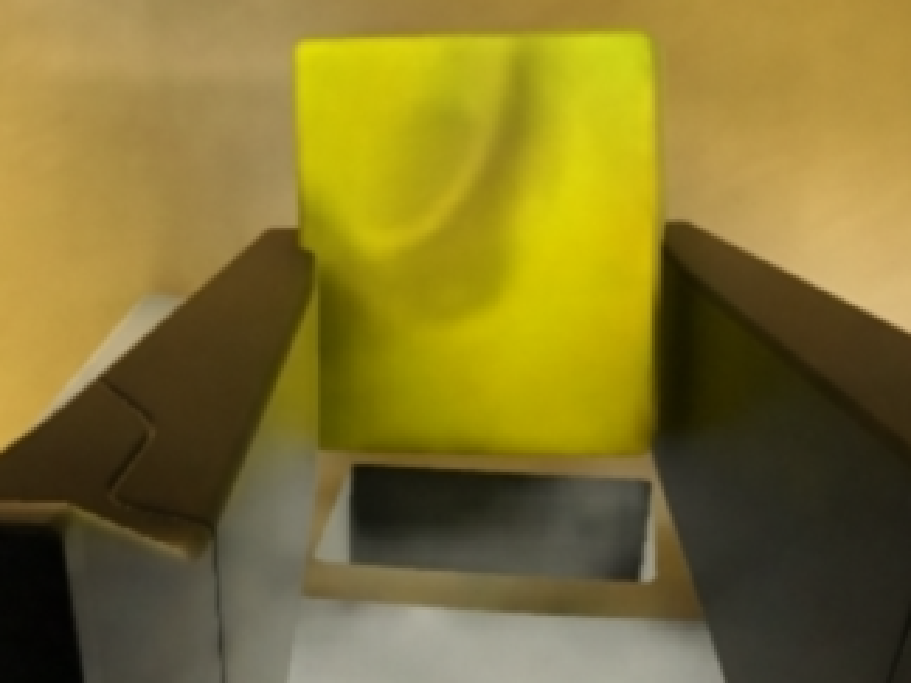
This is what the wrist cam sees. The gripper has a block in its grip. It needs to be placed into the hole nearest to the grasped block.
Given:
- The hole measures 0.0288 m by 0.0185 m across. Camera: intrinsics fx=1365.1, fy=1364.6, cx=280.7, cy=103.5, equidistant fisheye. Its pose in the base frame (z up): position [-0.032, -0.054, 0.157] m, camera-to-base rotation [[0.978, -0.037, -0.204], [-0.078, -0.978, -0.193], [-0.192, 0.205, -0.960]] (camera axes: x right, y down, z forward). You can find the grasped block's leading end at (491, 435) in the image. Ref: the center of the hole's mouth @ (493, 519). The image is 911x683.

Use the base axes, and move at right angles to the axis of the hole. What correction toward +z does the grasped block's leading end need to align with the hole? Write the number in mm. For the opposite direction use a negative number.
-4.0
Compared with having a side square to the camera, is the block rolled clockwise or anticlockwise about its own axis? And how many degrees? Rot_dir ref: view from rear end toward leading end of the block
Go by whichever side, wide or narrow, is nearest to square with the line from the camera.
9° clockwise
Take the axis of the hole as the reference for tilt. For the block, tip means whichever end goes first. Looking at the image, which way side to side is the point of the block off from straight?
Right
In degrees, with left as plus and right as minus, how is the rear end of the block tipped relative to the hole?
+3°
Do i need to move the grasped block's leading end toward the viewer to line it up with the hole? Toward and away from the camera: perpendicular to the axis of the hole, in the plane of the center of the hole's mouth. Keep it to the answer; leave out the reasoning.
no
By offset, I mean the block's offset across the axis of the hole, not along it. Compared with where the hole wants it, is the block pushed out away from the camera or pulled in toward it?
Pulled in
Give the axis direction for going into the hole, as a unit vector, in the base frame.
[-0.08, -1.00, 0.00]
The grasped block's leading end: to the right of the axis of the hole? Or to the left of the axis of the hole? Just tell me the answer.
left
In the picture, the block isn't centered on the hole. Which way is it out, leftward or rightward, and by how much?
Leftward, 0.6 mm
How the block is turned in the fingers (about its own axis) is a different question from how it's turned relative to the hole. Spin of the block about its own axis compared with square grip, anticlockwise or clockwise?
clockwise
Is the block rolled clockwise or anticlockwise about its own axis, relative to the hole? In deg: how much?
6° clockwise
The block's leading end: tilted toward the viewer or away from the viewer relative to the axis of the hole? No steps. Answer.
toward
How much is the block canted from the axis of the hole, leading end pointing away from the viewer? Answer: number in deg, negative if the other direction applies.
-11
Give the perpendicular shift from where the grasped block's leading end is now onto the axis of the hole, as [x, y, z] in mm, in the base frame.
[0.5, 0.0, -4.0]
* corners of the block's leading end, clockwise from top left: (296, 455), (352, 405), (664, 413), (657, 468)
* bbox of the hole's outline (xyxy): [313, 461, 662, 582]
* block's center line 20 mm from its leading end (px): (490, 191)
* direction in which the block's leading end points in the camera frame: [0.02, 1.00, 0.01]
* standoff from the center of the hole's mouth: 10.2 mm
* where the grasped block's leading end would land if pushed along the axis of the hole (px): (484, 541)
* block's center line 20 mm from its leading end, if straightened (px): (502, 200)
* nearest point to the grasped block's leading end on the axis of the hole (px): (499, 414)
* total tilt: 12°
